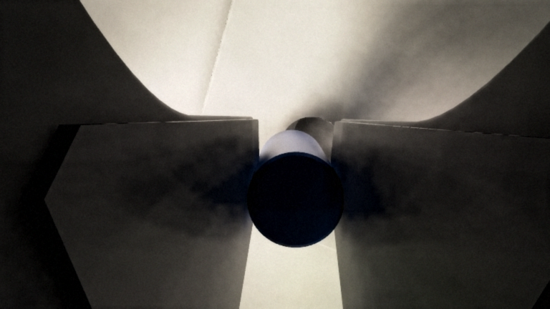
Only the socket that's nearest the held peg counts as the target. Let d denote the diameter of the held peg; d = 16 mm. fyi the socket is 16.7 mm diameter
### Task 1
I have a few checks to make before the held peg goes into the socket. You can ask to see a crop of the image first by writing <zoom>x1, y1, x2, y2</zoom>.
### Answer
<zoom>140, 9, 440, 309</zoom>
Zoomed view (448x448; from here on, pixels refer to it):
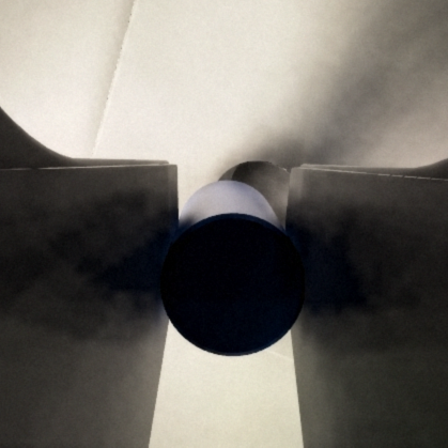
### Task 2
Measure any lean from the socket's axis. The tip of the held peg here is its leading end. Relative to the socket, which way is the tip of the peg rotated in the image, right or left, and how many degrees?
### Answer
Left, 14.5 degrees
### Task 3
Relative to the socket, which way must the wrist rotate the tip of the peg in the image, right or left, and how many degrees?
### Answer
Right, 14.5 degrees
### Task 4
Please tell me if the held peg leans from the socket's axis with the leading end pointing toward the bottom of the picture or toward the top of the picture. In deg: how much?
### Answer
6.4° down
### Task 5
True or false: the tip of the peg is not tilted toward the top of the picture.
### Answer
True
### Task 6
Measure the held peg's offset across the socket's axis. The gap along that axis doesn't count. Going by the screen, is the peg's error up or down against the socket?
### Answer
The error is down on the screen.
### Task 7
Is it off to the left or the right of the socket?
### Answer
left
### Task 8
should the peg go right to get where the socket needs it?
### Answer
yes
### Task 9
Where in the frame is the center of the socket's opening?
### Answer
(258, 210)
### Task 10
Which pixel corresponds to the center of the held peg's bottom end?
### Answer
(227, 228)
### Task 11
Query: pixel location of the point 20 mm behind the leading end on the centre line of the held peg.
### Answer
(228, 246)
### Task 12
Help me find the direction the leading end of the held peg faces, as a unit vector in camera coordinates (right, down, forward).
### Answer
[0.02, -0.12, 0.99]
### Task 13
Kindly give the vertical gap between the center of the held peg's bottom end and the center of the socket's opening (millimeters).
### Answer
4.4
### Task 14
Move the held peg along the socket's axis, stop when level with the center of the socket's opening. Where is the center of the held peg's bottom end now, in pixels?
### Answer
(233, 222)
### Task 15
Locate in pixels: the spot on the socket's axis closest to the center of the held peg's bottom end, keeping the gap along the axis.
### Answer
(252, 216)
